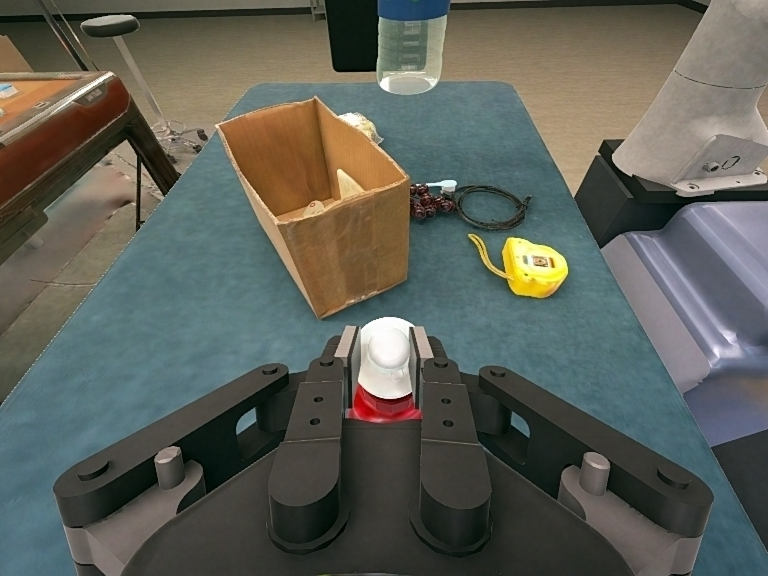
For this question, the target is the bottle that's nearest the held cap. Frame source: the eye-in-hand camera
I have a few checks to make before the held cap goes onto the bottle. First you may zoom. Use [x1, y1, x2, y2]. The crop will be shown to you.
[290, 290, 450, 450]
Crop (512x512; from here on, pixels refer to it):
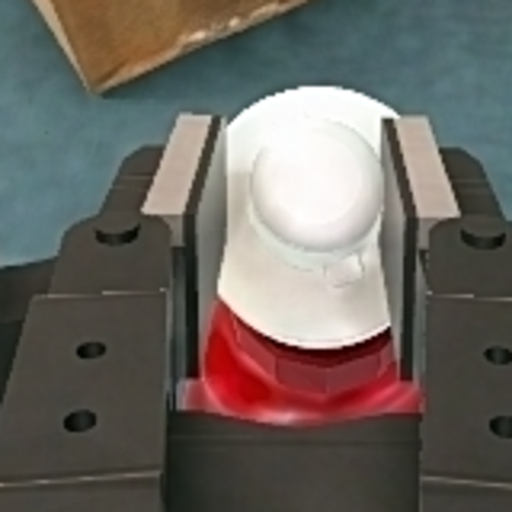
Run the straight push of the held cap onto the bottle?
No. Swing the held cap's back end 16° further from the camera, pivoting on its lower end. Move the held cap 4 mm nearer to the camera. Then slide it straight on.
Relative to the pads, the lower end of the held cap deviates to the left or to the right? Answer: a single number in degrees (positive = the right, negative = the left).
1
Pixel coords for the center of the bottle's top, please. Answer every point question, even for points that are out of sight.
(322, 268)
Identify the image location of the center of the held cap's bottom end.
(319, 223)
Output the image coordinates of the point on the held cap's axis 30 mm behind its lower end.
(317, 188)
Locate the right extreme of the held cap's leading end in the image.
(438, 221)
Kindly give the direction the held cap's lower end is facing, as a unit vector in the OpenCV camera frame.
[0.03, 0.39, 0.92]
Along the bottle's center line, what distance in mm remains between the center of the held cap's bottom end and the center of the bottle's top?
10 mm
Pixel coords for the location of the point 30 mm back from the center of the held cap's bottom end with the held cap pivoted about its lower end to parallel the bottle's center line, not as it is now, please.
(317, 135)
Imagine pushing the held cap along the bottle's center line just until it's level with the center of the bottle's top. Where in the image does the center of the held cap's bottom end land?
(320, 248)
